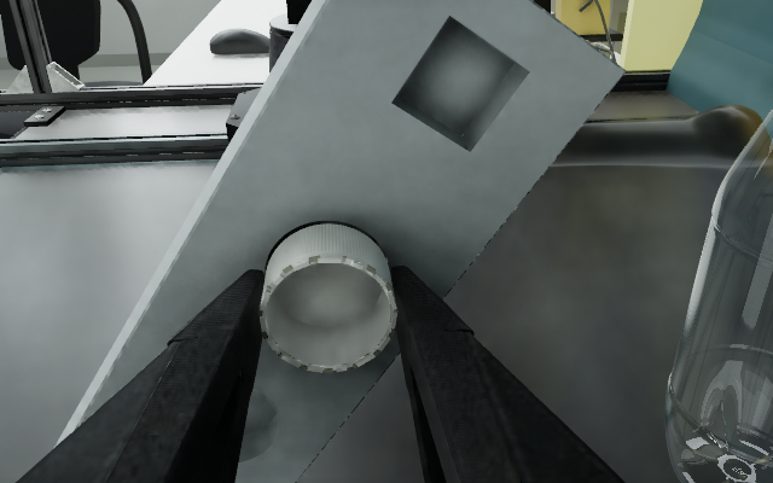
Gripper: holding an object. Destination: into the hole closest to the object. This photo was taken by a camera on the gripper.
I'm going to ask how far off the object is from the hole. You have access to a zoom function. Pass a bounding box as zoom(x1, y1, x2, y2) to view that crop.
zoom(240, 90, 500, 350)
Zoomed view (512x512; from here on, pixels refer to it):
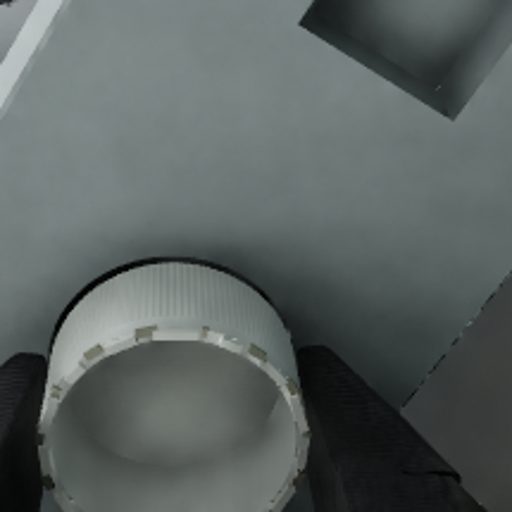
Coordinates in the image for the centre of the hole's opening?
(171, 365)
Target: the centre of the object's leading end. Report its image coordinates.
(173, 365)
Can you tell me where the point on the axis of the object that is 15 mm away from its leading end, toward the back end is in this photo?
(174, 432)
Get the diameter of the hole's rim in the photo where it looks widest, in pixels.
246 px
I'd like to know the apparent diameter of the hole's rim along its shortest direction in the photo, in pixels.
209 px
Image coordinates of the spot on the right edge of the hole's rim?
(294, 364)
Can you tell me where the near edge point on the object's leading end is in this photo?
(172, 258)
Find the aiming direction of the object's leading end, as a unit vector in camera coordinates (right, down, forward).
[-0.09, -0.46, 0.88]
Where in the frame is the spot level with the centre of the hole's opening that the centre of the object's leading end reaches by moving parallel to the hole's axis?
(173, 354)
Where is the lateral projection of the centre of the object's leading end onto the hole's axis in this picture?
(171, 376)
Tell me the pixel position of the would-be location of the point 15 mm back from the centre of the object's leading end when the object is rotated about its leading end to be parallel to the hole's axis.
(174, 434)
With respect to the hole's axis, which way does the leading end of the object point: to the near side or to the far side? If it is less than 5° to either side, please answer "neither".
neither
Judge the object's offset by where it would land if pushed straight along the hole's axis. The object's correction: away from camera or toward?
Away from the camera.
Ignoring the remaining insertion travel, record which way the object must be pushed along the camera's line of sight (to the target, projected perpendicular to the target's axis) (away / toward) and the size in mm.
Away, 1.6 mm
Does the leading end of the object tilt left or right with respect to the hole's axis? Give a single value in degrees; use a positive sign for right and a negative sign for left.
0
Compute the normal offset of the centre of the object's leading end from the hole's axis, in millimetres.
1.6 mm
